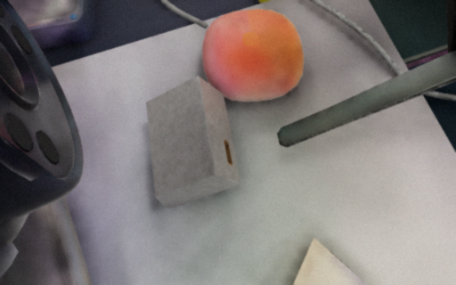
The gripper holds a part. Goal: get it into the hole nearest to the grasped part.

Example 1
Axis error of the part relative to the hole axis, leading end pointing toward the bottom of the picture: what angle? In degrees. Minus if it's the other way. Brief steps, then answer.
Leading end at x=279, y=139
50 mm back along its center line: x=391, y=92
If it were straight, that would be at x=393, y=95
The difference has a component of 3.2 px toward the top of the picture
At about 2.53 px/mm, that's 3.2 / 2.53 = 1.3 mm
Its back end leans asin(1.3 / 50) = 1° that way, so its leading end points toward the bottom of the picture
=> 1
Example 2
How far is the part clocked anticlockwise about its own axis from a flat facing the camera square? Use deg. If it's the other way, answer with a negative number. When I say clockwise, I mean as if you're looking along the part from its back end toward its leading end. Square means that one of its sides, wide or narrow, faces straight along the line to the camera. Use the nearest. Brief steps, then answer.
Across its leading end, its midline runs from x=277, y=131 to x=281, y=147
Square to the camera, that would run from x=275, y=131 to x=282, y=148
So it's rolled about 32° clockwise
=> -32
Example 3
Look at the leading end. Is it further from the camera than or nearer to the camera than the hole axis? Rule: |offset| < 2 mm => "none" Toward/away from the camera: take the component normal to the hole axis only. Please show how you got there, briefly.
Leading end at x=279, y=139, hole at x=228, y=152
Gap along the axis ≈ 27.7 mm
Pushed straight in, it lands at x=227, y=159
Its miss has a component of 3.7 px nearer to the camera
Scale that way ≈ 0.87 px/mm
Offset = 3.7 / 0.87 = 4.3 mm
=> Nearer
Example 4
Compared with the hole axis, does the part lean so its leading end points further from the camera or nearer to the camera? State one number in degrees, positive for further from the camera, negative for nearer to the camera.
-1
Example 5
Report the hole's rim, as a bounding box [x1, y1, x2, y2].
[224, 140, 232, 164]
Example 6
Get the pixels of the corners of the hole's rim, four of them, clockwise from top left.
x=224, y=140, x=228, y=142, x=232, y=164, x=228, y=162
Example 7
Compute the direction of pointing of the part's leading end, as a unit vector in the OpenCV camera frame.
[-0.84, 0.37, 0.39]
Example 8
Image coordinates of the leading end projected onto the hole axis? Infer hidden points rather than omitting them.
x=278, y=132
